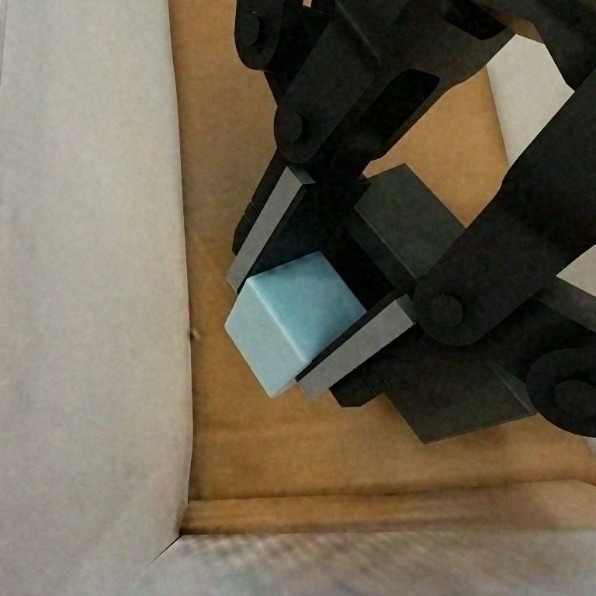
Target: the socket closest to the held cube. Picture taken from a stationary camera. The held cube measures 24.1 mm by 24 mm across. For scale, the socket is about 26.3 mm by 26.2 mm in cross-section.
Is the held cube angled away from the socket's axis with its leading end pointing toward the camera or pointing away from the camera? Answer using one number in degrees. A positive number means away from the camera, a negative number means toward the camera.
7

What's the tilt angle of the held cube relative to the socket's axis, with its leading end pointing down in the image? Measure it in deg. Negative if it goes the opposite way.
3

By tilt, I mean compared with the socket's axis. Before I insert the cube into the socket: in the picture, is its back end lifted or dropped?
Lifted

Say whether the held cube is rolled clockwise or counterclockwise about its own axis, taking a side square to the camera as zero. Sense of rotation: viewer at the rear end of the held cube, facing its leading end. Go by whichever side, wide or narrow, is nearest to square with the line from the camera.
Counterclockwise

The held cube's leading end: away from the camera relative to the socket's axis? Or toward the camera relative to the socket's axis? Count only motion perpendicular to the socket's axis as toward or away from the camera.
Away
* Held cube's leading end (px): x=327, y=307
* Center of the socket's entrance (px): x=354, y=290
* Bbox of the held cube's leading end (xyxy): [288, 248, 377, 360]
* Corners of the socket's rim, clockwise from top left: x=343, y=225, x=410, y=305, x=363, y=345, x=311, y=278
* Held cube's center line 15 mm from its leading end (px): x=287, y=328
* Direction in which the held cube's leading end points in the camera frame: [0.74, -0.34, 0.58]
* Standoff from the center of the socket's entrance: 7 mm
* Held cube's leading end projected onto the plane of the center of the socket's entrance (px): x=346, y=296
